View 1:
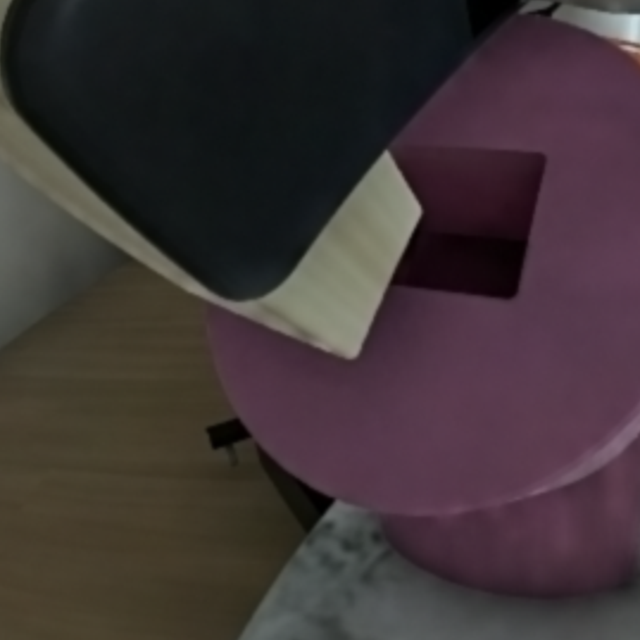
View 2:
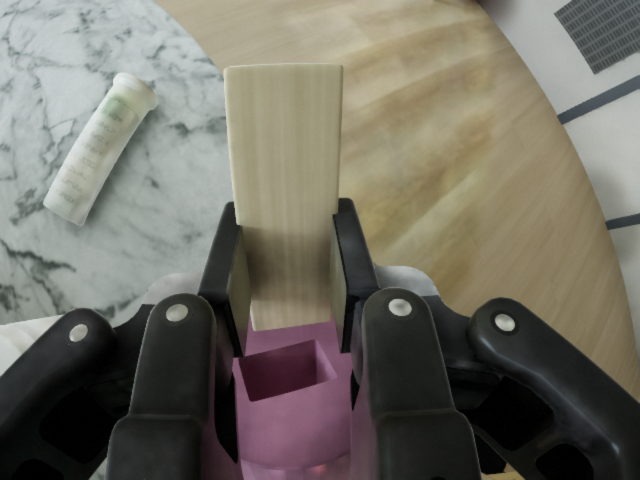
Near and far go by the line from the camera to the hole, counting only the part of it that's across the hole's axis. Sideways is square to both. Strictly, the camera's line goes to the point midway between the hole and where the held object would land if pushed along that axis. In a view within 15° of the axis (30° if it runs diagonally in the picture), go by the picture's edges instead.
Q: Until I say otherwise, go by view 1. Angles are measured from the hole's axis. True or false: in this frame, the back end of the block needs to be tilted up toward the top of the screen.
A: False

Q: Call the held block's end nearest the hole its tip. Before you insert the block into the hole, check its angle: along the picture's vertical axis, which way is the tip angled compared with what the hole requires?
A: Down

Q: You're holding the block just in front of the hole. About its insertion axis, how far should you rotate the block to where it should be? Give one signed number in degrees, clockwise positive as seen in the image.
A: -9°

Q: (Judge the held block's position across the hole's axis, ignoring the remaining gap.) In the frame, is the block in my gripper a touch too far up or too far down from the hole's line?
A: down

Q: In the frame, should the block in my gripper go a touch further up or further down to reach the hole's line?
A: up

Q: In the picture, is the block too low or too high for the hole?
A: It's too low in the picture.
